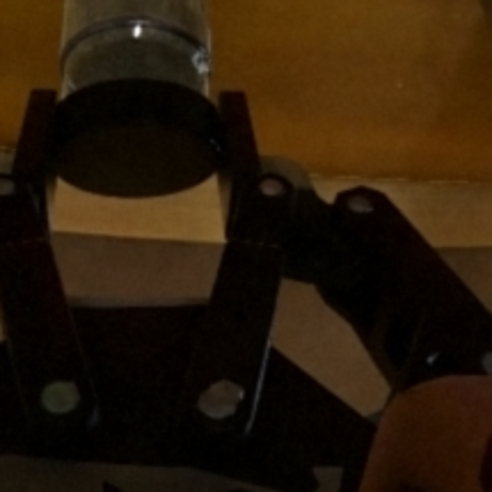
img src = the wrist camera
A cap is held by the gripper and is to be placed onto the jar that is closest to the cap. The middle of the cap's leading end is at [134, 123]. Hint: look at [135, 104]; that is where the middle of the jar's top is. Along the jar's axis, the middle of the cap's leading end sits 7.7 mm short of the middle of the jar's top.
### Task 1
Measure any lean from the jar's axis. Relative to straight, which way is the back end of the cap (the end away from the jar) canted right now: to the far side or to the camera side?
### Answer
Far side

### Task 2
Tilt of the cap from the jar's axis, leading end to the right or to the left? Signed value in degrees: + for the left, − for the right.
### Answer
1.4

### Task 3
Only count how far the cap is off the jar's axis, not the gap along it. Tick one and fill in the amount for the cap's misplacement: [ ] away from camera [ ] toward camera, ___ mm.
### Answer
Toward camera, 2.4 mm

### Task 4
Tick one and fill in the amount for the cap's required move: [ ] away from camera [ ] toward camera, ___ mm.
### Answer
Away from camera, 2.4 mm
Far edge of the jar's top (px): [134, 142]
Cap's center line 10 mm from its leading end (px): [135, 156]
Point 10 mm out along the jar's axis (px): [134, 135]
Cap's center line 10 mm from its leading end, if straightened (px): [134, 155]
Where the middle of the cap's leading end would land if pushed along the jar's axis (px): [135, 99]
